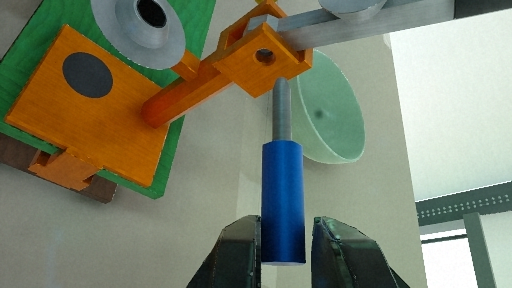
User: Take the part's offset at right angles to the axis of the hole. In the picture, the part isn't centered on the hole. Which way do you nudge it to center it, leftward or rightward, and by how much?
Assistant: Leftward, 6.8 mm
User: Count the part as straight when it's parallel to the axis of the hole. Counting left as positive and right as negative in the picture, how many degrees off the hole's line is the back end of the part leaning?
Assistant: -6°
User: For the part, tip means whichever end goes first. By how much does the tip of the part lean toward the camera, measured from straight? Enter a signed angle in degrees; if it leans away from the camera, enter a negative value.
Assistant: 10°
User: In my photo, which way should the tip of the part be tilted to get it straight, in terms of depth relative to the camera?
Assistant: Away from the camera
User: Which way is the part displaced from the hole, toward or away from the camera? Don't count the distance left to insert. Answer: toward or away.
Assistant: toward
